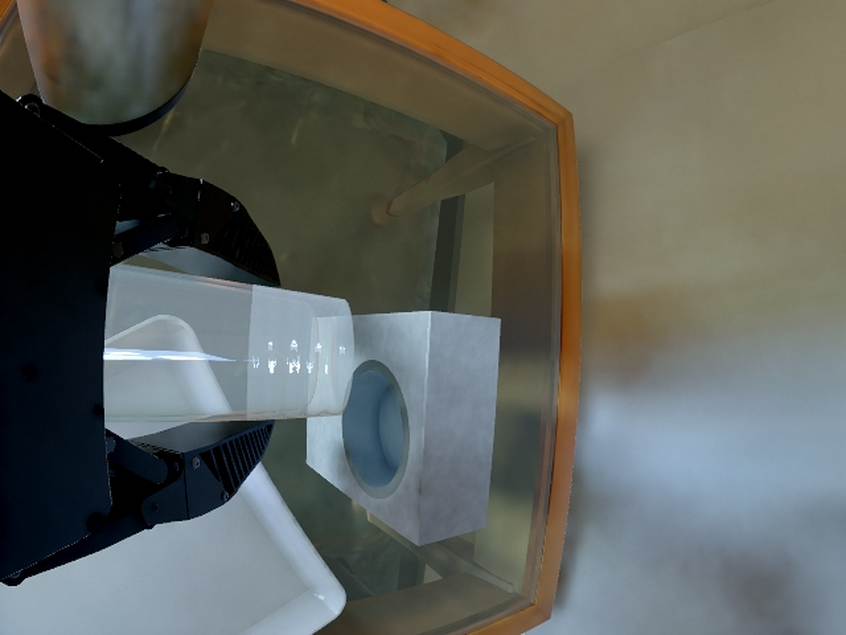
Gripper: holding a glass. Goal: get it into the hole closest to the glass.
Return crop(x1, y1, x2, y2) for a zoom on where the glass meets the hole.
crop(60, 150, 500, 590)
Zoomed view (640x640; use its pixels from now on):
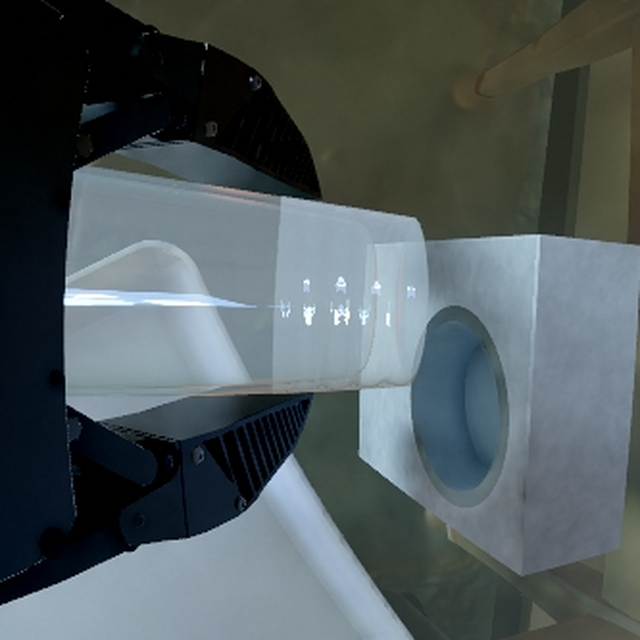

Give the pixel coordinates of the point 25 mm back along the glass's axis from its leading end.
(324, 297)

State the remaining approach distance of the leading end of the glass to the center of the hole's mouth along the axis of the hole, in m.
0.018 m

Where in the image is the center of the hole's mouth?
(452, 407)

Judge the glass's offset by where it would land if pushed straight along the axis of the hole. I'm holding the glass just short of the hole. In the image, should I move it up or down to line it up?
down

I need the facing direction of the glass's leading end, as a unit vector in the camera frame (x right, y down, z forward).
[0.92, 0.07, 0.39]

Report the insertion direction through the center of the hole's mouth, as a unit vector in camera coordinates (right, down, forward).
[0.82, 0.08, 0.57]

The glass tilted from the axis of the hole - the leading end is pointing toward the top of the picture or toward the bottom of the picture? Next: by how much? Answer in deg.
Down, 1°

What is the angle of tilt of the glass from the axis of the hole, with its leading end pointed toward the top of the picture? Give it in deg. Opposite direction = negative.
-1

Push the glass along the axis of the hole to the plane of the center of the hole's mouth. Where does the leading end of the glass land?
(462, 303)

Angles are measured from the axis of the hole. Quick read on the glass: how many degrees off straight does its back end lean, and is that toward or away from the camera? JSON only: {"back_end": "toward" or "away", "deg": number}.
{"back_end": "away", "deg": 12}

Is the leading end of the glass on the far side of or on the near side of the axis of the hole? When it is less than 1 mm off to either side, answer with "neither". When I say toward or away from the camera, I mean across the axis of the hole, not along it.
Near side

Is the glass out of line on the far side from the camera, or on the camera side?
On the camera side, 8 mm.

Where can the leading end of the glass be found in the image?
(410, 301)

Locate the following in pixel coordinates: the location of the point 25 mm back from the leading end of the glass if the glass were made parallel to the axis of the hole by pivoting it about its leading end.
(328, 298)
